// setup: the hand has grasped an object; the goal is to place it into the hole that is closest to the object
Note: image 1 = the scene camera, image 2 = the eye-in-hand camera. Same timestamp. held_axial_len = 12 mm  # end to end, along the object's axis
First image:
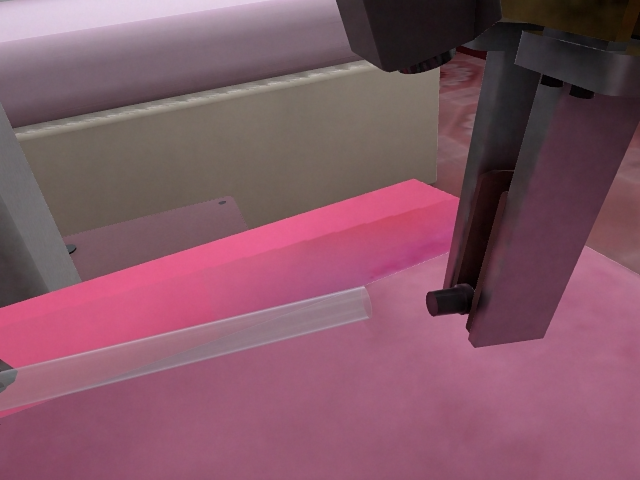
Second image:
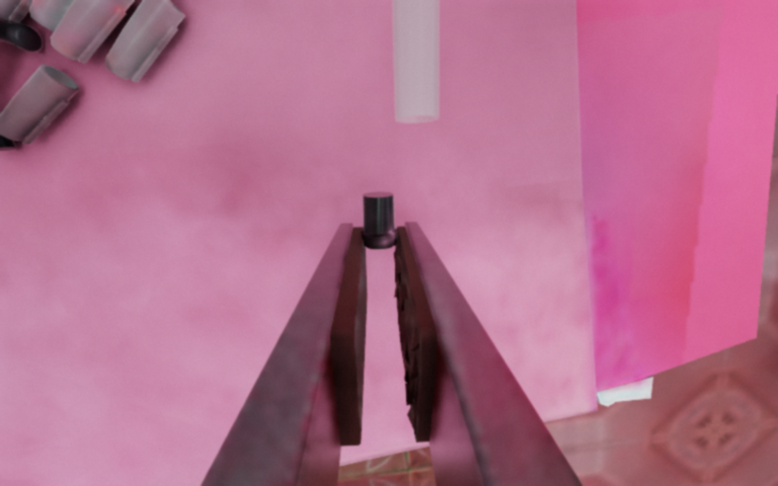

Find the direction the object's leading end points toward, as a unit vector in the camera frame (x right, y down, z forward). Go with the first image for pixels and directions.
[-0.97, 0.11, -0.24]

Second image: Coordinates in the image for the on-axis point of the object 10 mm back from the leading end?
[379, 236]

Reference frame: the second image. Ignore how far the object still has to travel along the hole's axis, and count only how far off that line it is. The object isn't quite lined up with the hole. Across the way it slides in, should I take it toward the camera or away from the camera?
away

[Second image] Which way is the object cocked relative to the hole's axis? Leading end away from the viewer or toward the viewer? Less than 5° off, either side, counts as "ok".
Toward

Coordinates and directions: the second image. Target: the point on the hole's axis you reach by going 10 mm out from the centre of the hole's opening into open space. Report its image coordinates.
[417, 166]

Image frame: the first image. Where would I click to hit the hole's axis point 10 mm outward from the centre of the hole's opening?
[398, 294]

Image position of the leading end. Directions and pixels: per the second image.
[378, 194]

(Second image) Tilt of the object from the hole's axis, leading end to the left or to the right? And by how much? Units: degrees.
Right, 1°

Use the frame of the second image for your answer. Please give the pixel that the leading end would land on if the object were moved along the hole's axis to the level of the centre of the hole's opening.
[374, 119]

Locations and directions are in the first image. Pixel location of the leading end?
[431, 304]

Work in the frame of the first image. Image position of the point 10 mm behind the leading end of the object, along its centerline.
[464, 299]

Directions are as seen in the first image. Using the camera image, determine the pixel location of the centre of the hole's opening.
[366, 302]

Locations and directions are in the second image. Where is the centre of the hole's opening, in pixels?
[416, 119]

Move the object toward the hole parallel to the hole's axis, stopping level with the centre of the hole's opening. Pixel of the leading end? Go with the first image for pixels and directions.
[377, 317]

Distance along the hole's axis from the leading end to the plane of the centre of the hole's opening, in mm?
15.8 mm

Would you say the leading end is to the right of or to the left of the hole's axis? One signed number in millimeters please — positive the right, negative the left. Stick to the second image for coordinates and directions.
-9.0

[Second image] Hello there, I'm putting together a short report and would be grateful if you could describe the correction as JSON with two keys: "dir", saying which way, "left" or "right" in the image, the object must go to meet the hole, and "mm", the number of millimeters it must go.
{"dir": "right", "mm": 9.0}
